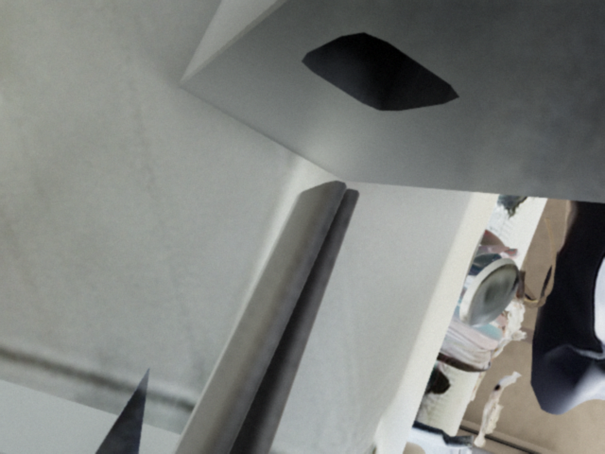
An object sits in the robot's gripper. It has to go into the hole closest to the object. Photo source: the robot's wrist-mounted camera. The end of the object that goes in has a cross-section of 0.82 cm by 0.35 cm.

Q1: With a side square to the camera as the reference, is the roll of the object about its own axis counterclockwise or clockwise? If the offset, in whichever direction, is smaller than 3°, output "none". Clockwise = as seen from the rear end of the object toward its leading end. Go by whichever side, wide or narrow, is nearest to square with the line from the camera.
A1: clockwise

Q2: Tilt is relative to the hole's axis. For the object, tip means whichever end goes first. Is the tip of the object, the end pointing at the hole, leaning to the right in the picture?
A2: No

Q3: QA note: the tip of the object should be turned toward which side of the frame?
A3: Right

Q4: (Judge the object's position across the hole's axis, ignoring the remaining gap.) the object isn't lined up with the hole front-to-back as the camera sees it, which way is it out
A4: back, away from the camera

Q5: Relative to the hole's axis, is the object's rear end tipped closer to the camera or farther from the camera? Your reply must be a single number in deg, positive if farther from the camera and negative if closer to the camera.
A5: -13

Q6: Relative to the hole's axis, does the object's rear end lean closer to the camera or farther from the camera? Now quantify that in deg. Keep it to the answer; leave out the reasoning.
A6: 13° closer
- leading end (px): (326, 194)
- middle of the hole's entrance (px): (372, 77)
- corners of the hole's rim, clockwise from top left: (293, 59), (363, 25), (472, 99), (379, 113)
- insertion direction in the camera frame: [0.45, -0.89, 0.06]
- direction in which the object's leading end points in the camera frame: [0.37, -0.88, 0.28]
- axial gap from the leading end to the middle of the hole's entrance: 7.6 mm
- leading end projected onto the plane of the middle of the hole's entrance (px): (368, 111)
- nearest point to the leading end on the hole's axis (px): (323, 176)
